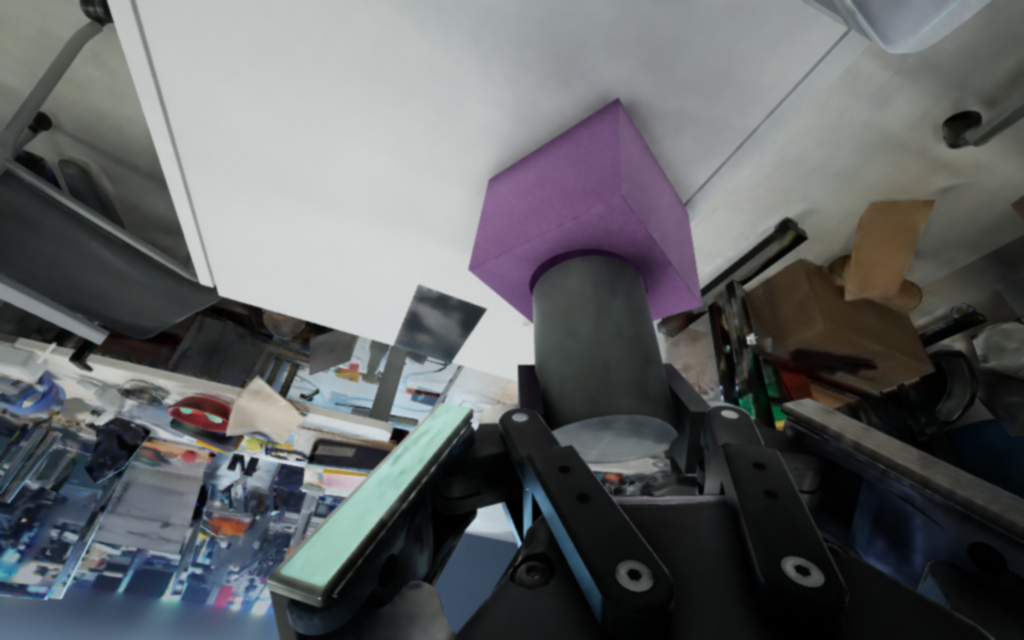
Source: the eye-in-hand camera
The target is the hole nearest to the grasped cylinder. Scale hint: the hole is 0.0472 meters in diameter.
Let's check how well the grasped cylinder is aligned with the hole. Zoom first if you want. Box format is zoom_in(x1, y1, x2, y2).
zoom_in(460, 160, 790, 490)
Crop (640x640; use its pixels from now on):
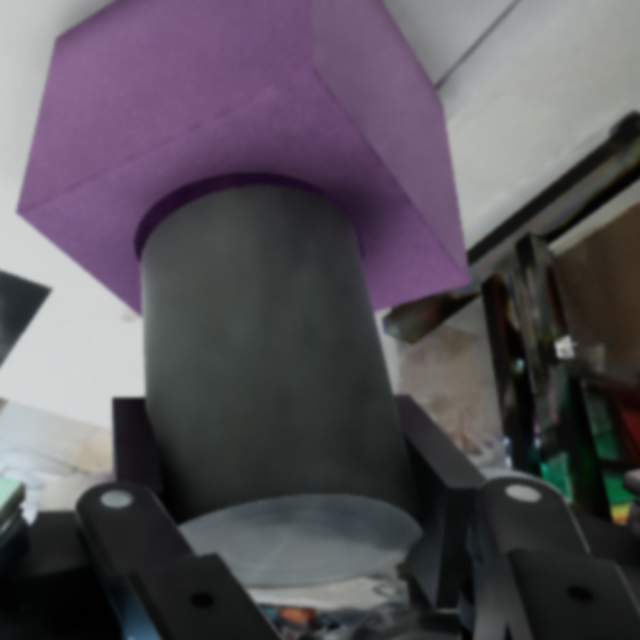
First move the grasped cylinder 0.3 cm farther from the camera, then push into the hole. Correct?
Not yet. Tilt the grasped cylinder's back end 7.3 deg left, pivoting on its leading end. Then make that move, and slide it straight in.
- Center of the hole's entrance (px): [247, 251]
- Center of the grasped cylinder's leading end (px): [246, 256]
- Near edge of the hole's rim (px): [249, 171]
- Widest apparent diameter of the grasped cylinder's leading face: 216 px
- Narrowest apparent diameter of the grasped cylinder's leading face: 133 px
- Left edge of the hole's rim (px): [134, 250]
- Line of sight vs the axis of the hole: 50.7 deg
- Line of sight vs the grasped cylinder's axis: 51.4 deg
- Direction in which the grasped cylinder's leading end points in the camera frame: [-0.01, -0.81, 0.58]
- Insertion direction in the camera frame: [0.12, -0.81, 0.57]
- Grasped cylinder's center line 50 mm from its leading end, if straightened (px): [240, 480]
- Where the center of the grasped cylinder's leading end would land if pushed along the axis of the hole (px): [247, 243]
